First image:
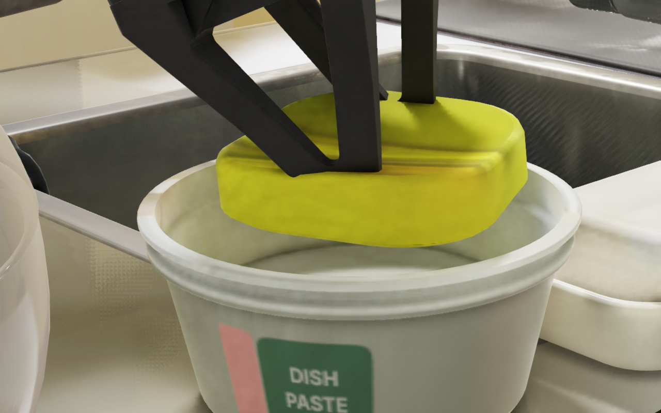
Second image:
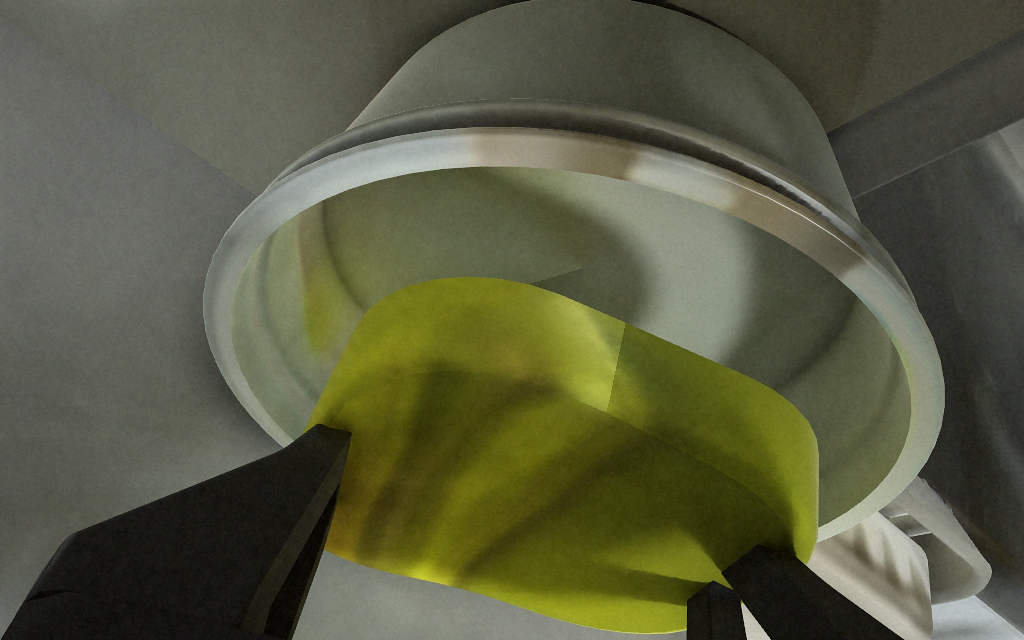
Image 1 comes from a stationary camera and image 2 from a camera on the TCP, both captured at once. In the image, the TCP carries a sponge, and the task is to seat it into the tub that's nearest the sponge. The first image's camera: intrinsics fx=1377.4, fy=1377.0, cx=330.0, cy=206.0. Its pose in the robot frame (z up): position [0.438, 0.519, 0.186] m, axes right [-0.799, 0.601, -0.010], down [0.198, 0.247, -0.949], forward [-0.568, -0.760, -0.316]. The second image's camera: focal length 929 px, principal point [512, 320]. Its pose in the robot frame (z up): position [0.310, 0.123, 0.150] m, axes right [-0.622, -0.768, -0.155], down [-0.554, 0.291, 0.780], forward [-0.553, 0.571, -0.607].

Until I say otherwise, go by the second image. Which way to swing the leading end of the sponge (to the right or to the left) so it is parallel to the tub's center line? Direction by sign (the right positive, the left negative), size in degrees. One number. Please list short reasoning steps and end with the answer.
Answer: Leading end at [548, 439]
20 mm back along its center line: [531, 538]
If it were straight, that would be at [533, 539]
The difference has a component of 1.4 px to the left
At about 5.83 px/mm, that's 1.4 / 5.83 = 0.2 mm
Its tail end leans asin(0.2 / 20) = 1° that way, so its leading end points to the right
So: -1

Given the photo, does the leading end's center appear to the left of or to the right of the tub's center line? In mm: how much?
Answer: 0.8 mm left

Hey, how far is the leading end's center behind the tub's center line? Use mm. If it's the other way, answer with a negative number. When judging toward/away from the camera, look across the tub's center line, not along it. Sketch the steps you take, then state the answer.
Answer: The second image: leading end at [548, 439], tub at [556, 412]
The first image: leading end at [380, 195], tub at [359, 202]
Let g be the gap along the axis, d the offset away from the second image's camera, and s the offset to the right in the second image
s ≈ -0.8 mm
In the second image it looks 5.3 mm out along the axis: 0.85 g + 0.53 d = 5.3
In the first image it looks 6.1 mm across the axis (right is positive): 1.0 d + 0.06 s = 6.1
Solving: g = 2.4 mm, d = 6.1 mm
So: 6.1

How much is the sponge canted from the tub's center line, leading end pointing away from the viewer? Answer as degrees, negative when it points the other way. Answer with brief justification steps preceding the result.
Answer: If it were straight, the sponge would be seen about 60° from end-on
It's seen about 58° from end-on
Its tail end leans 60 - 58 = 2° toward the viewer, so its leading end points away from the viewer
So: 2

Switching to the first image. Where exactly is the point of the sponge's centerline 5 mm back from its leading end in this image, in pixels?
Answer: [380, 179]

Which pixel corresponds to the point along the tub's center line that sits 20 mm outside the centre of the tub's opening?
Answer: [359, 136]

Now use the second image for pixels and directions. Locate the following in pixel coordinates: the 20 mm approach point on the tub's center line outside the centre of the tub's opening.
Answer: [541, 512]

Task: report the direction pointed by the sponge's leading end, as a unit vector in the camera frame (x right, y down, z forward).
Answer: [0.17, -0.77, 0.62]

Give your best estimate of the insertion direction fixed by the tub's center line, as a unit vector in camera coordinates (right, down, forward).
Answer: [0.16, -0.78, 0.61]

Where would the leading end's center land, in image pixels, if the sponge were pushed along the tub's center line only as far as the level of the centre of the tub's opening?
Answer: [549, 428]

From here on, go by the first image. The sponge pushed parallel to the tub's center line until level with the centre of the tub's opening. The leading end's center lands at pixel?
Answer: [380, 203]

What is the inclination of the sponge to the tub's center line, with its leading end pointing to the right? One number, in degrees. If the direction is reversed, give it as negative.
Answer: 1

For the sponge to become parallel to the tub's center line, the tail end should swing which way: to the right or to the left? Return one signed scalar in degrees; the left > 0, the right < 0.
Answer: -1

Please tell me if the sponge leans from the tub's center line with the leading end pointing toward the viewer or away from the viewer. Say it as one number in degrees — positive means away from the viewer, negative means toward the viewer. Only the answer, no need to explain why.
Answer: 1
